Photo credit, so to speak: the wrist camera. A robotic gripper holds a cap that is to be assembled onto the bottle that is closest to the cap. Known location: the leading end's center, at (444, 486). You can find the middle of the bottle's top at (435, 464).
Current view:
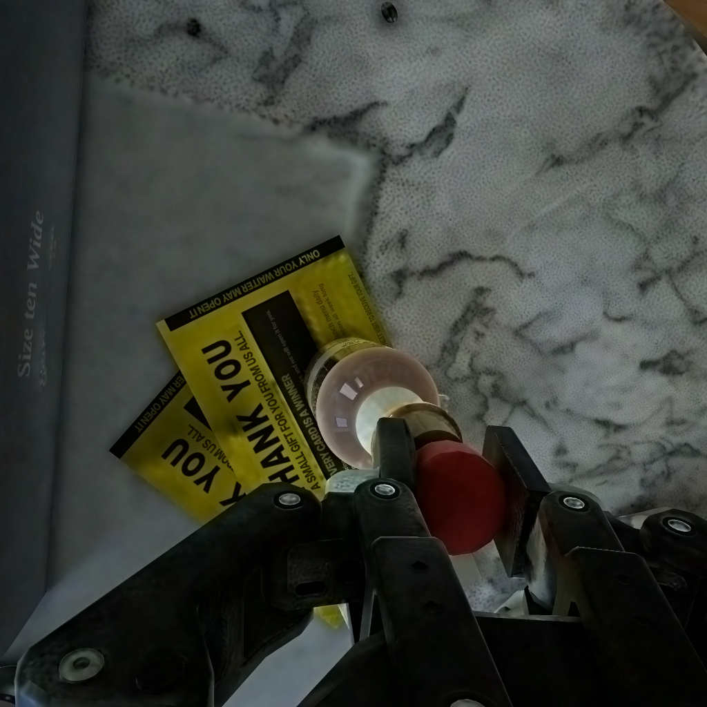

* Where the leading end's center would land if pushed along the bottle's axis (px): (439, 481)
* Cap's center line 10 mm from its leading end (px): (452, 498)
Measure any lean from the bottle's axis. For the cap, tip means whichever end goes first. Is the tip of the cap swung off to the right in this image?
Yes.
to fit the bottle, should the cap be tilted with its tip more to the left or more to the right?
left
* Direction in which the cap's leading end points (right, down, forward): [-0.03, -0.06, 1.00]
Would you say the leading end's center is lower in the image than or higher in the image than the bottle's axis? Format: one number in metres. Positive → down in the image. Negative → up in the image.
0.0044
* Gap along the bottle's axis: 0.0051 m
